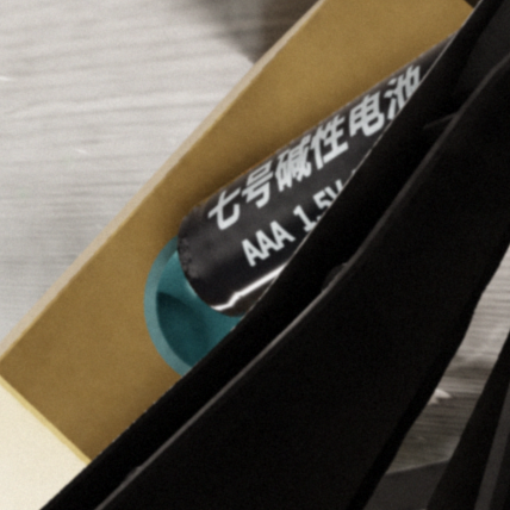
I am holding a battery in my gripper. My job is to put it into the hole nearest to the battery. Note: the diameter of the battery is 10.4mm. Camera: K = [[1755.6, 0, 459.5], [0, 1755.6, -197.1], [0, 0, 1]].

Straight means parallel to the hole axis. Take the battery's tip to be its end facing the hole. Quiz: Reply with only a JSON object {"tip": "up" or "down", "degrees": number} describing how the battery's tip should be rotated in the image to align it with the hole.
{"tip": "up", "degrees": 15}
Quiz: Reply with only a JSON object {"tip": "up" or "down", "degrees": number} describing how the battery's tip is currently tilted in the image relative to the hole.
{"tip": "down", "degrees": 15}
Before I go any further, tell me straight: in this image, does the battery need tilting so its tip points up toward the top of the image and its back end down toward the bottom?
Yes
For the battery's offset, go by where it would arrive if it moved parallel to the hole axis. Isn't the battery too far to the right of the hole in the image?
No
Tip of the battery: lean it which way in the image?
Right
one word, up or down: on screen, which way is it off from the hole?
up
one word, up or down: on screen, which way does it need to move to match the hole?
down
